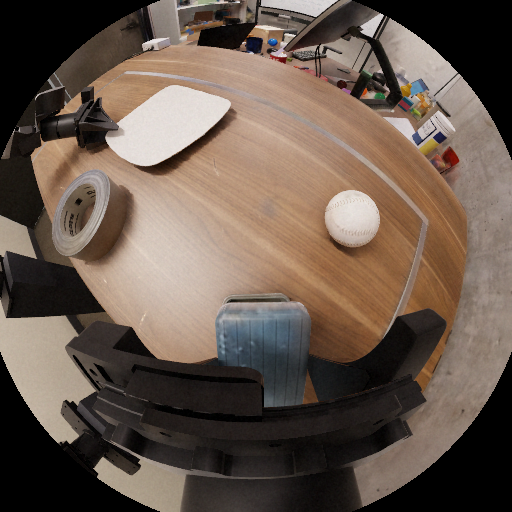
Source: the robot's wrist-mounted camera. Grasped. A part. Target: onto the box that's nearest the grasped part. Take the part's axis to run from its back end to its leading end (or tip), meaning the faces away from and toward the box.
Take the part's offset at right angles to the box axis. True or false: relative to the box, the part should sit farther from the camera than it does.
False
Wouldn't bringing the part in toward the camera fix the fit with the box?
Yes
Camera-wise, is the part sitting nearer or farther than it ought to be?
farther
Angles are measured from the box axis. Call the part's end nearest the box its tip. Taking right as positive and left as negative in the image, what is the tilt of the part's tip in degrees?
8°
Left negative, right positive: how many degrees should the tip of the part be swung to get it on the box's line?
-8°
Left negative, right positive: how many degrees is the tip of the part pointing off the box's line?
8°
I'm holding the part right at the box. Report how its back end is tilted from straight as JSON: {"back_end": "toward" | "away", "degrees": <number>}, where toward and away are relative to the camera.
{"back_end": "away", "degrees": 9}
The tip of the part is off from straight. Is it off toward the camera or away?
toward
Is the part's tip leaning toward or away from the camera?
It's leaning toward the camera.
